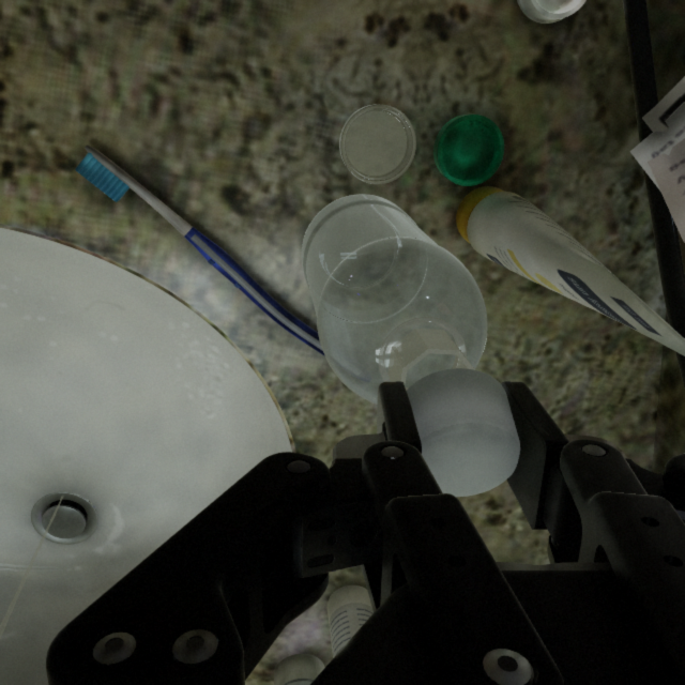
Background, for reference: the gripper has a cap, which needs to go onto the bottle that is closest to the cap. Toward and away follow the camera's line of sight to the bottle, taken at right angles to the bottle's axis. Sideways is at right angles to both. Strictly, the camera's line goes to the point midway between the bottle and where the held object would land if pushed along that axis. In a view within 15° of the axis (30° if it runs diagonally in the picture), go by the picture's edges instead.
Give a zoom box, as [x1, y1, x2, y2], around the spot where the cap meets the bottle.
[380, 330, 560, 510]
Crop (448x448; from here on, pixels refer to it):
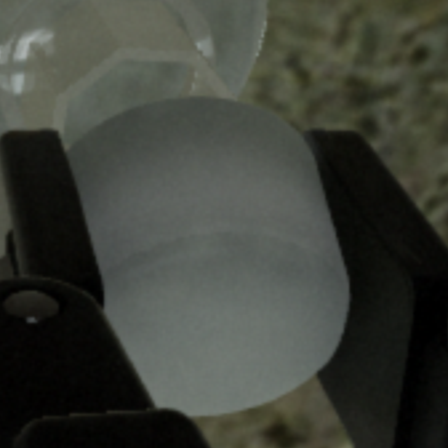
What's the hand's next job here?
Tilt the cap's rear end 13.0° to the right and 12.9° nearer to the camera, pivoting on its leading end. Then guide it straight on.
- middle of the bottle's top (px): (143, 138)
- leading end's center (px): (180, 195)
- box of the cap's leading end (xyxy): [44, 95, 316, 284]
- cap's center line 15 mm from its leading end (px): (203, 305)
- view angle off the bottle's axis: 30.4°
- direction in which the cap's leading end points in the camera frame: [-0.02, -0.64, 0.77]
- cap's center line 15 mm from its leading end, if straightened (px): (222, 268)
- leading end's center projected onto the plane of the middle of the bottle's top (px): (145, 135)
